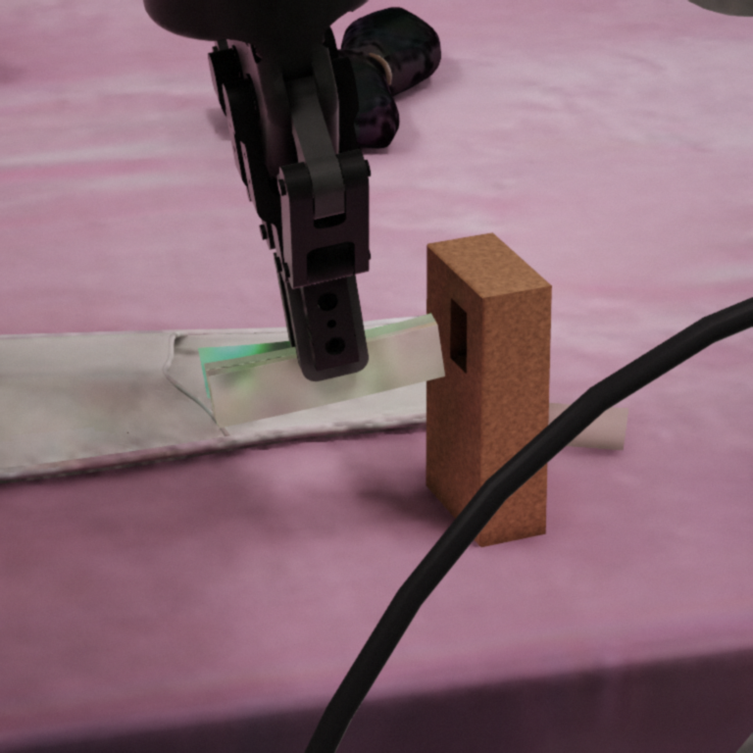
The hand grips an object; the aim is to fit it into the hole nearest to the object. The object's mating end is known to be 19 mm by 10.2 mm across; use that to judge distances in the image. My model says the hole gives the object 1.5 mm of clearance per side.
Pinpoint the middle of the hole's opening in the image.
(458, 335)

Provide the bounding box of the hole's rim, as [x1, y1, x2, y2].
[450, 297, 467, 374]

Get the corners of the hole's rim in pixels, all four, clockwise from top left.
(450, 297), (467, 313), (466, 374), (450, 357)

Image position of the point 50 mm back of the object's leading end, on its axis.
(289, 377)

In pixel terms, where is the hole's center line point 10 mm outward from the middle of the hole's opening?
(430, 340)

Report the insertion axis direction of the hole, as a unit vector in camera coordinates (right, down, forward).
[0.93, -0.17, 0.34]

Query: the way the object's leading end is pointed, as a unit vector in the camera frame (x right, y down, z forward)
[0.97, -0.21, 0.11]

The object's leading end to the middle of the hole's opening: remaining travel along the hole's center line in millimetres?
7.3 mm

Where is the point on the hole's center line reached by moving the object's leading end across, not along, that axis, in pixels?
(438, 339)

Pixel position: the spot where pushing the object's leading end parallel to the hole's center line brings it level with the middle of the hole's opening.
(458, 340)

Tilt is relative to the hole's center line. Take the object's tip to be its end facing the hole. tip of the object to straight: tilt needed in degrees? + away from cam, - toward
+13°

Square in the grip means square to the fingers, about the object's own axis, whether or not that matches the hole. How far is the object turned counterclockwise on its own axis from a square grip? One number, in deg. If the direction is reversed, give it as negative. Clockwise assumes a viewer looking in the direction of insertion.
1

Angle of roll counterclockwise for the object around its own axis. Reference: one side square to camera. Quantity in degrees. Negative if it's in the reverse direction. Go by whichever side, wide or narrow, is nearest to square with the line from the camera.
-27
